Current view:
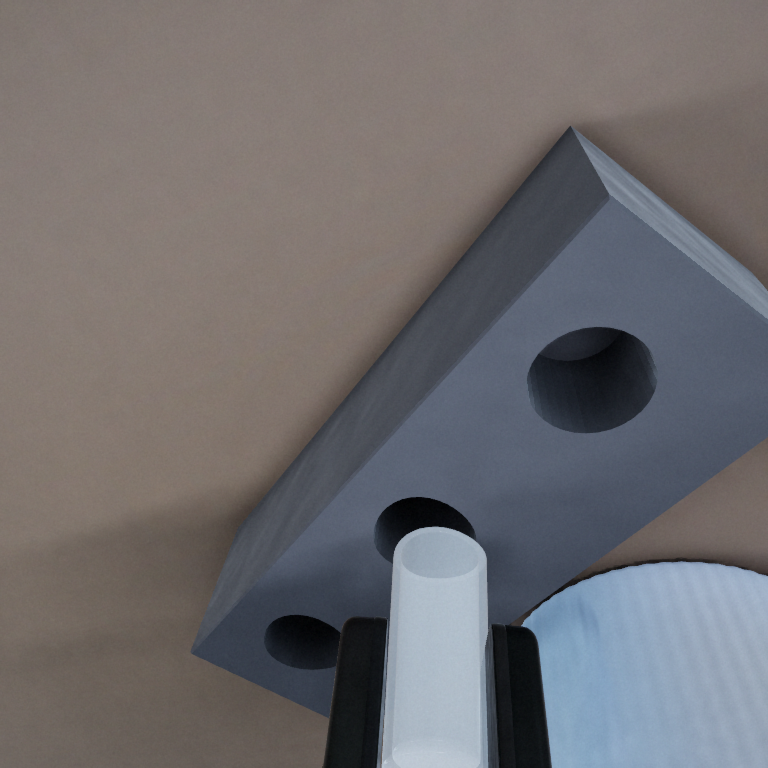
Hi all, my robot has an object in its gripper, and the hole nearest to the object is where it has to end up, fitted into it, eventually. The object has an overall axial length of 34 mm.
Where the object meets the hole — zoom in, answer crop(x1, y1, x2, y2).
crop(230, 378, 620, 768)
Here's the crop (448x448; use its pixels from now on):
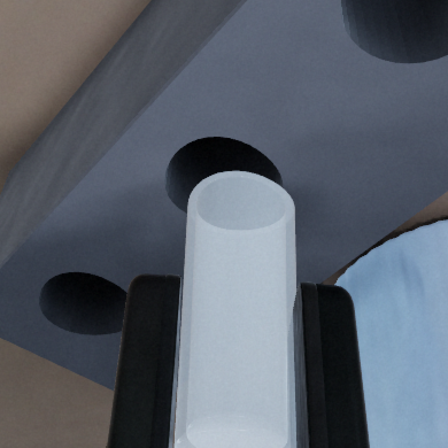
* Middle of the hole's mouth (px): (222, 181)
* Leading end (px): (239, 204)
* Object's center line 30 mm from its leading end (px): (236, 417)
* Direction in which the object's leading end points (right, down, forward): [0.08, -0.64, 0.76]
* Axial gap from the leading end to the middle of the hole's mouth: 2 mm
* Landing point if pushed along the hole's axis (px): (240, 194)
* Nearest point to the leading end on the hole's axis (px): (221, 191)
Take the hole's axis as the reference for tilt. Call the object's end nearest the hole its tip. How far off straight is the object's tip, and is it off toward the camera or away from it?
7°, toward the camera
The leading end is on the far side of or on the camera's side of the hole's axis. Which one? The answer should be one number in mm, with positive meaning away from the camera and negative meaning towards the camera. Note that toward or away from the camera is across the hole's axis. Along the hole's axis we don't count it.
2
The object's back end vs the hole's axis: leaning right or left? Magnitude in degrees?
Right, 1 degree
